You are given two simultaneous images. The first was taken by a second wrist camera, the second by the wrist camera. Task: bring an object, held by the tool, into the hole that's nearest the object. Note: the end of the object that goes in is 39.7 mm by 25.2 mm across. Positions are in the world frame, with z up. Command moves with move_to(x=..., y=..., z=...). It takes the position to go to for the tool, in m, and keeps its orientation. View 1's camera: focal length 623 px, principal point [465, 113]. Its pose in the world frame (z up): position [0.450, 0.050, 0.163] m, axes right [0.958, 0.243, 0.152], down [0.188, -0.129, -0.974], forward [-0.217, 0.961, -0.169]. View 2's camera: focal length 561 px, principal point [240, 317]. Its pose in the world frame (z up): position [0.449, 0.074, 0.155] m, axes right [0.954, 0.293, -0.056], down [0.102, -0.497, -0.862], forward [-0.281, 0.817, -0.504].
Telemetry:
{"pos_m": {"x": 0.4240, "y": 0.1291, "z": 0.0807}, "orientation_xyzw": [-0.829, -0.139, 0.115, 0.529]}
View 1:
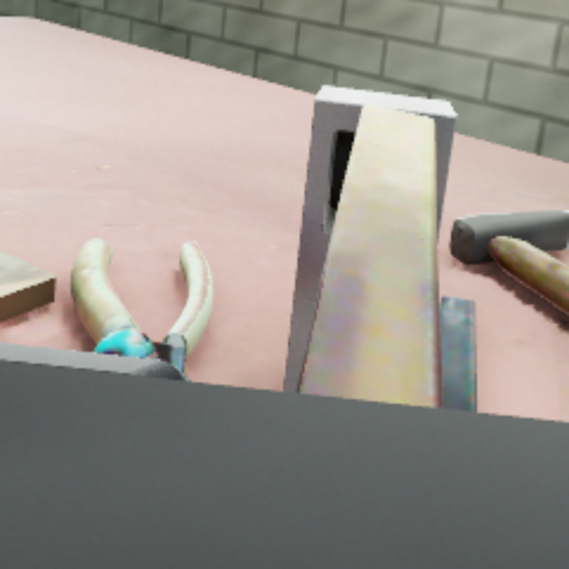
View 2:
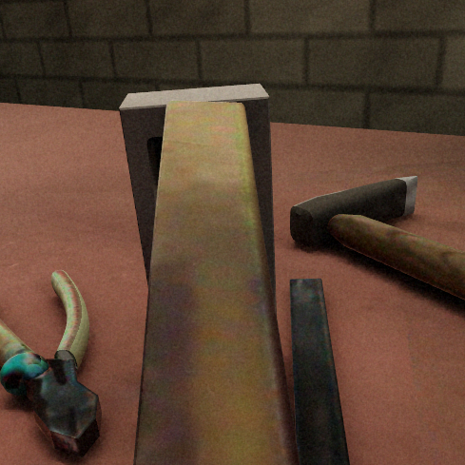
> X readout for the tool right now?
0.4240 m
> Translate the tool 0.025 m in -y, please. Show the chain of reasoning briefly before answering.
Now at {"x": 0.4240, "y": 0.1291, "z": 0.0807}
Move by {"x": 0.0000, "y": -0.0250, "z": 0.0000}
x: 0.4240 + 0.0000 = 0.4240
y: 0.1291 - 0.0250 = 0.1041
z: 0.0807 + 0.0000 = 0.0807
So: move_to(x=0.4240, y=0.1041, z=0.0807)
